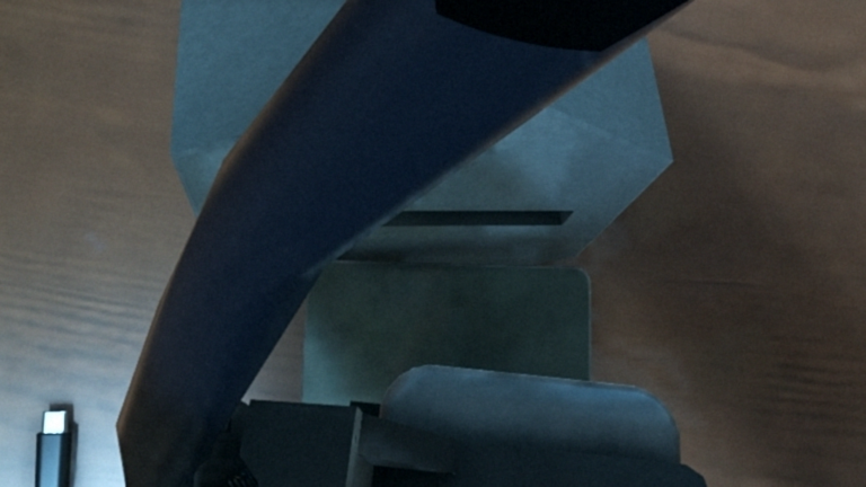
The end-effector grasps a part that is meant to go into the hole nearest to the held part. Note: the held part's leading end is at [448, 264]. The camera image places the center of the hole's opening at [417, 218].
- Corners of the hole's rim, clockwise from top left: [253, 210], [574, 210], [562, 225], [257, 226]
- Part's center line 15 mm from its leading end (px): [447, 318]
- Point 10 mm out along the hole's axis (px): [420, 256]
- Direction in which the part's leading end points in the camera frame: [0.03, -0.99, 0.16]
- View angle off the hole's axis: 67 degrees
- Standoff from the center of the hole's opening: 4.5 mm
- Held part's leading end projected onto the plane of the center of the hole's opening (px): [447, 249]
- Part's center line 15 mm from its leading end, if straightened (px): [453, 316]
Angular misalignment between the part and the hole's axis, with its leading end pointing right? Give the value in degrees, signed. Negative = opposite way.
6
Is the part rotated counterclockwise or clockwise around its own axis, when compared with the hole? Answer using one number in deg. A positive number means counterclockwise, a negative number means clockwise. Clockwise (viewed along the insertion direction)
10
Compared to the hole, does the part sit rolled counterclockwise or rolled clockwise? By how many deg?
10 degrees counterclockwise
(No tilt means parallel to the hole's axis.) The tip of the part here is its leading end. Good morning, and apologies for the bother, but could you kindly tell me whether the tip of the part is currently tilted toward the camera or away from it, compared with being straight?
Toward
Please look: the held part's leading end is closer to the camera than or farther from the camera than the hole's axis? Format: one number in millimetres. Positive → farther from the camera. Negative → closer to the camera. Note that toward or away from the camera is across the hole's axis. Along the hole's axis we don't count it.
23.9
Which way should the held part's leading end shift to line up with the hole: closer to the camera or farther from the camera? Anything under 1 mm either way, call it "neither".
Closer
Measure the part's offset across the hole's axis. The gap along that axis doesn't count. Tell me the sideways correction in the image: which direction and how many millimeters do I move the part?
Left, 7.2 mm
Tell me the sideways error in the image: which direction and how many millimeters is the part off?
Right, 7.2 mm
